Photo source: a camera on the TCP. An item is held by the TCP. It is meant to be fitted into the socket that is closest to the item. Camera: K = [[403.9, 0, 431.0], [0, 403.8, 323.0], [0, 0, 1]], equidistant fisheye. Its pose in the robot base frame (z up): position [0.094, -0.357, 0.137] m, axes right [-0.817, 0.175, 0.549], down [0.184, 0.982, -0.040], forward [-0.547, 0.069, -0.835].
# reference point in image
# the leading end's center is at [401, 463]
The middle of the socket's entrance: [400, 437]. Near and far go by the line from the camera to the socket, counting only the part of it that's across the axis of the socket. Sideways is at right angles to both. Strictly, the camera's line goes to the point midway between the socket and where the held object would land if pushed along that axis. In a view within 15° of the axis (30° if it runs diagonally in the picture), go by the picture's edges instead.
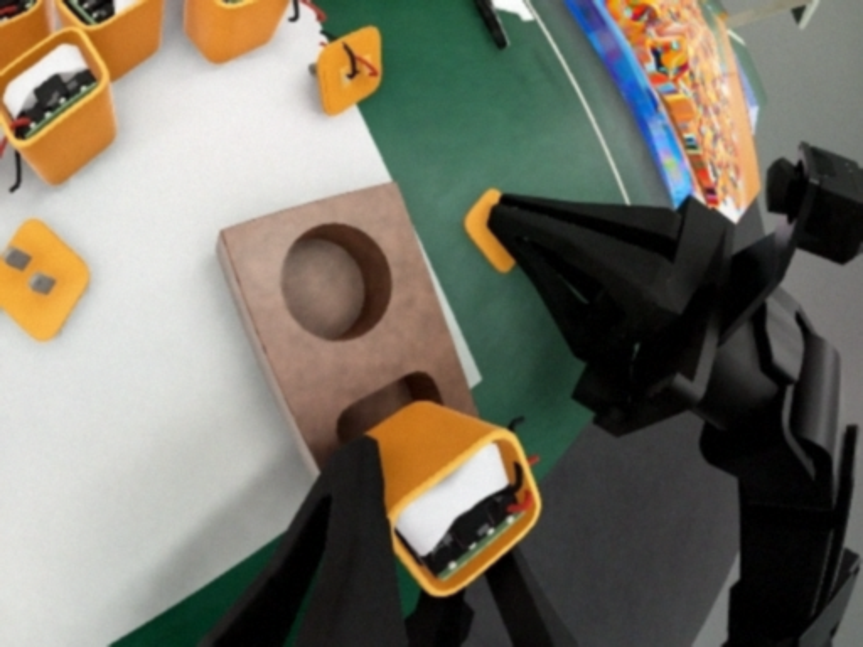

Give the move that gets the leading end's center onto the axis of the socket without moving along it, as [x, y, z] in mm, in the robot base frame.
[-9.7, -0.9, 0.0]
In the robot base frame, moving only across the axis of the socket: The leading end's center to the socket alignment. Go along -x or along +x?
-x
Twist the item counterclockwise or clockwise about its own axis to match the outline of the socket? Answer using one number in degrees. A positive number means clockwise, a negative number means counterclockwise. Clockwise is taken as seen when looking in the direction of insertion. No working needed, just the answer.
7
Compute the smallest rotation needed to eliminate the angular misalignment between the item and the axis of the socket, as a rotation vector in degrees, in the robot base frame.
[5, -5, 0]
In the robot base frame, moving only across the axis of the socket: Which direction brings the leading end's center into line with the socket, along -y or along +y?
-y
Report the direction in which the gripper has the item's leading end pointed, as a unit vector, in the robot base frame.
[-0.08, -0.09, -0.99]
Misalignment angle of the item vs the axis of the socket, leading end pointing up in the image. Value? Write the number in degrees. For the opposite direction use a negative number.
7
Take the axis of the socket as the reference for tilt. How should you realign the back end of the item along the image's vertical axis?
Tilt it up
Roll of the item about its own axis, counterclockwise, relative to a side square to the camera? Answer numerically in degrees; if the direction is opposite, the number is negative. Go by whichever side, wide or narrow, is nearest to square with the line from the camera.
-17
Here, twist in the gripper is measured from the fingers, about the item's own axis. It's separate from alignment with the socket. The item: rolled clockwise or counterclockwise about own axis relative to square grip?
Clockwise
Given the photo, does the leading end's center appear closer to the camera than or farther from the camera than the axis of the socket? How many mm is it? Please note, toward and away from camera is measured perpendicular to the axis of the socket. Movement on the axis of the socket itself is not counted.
7 mm closer
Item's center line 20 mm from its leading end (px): [439, 493]
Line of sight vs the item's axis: 34 degrees
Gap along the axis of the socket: 17 mm
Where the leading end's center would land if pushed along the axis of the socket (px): [374, 449]
